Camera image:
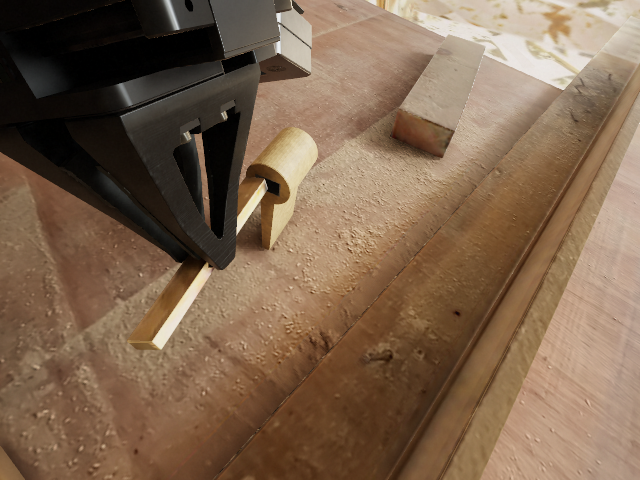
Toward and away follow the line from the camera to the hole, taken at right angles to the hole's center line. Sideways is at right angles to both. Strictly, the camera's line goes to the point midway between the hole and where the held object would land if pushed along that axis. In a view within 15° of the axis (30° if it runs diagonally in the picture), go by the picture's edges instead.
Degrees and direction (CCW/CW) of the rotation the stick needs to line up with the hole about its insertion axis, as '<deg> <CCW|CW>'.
18.9 CW
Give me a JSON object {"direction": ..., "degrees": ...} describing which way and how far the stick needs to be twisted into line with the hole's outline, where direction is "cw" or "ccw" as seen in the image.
{"direction": "cw", "degrees": 18.9}
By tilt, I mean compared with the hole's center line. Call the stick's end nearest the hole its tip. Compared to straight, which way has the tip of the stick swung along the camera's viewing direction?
Away from the camera
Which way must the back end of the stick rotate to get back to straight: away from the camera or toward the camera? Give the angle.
Away from the camera, 3.3°
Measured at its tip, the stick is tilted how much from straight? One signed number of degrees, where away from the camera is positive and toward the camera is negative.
+3.3°
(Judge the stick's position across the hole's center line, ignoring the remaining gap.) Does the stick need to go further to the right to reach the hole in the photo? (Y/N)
Y
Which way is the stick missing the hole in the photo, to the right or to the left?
It's missing it to the left.
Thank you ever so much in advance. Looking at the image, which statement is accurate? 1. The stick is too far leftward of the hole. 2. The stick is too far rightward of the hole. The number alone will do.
1
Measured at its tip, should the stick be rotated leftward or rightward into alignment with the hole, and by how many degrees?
Rightward, 3.5°
